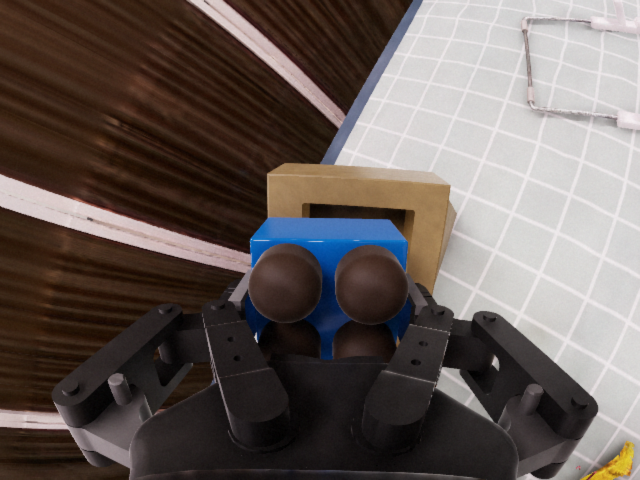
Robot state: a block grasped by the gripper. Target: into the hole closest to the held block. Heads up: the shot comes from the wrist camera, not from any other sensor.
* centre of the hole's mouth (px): [355, 258]
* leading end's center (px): [327, 276]
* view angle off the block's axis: 23°
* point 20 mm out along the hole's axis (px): [354, 274]
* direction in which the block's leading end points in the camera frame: [0.03, -0.28, 0.96]
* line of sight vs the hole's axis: 24°
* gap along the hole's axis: 2.32 cm
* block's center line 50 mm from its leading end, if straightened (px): [315, 335]
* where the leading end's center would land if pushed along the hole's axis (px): [331, 257]
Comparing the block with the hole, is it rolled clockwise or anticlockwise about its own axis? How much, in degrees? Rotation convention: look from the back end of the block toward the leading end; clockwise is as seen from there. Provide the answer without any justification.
anticlockwise, 1°
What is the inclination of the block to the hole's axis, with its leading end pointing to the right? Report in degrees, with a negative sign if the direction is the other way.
-5
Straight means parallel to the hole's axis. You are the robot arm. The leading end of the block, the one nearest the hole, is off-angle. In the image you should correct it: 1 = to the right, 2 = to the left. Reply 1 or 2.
1
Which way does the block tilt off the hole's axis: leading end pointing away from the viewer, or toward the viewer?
away
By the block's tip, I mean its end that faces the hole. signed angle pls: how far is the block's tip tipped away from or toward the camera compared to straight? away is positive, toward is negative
+5°
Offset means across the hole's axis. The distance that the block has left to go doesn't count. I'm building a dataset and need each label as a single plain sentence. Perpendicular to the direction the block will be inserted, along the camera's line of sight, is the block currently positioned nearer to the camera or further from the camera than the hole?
It is positioned further from the camera.
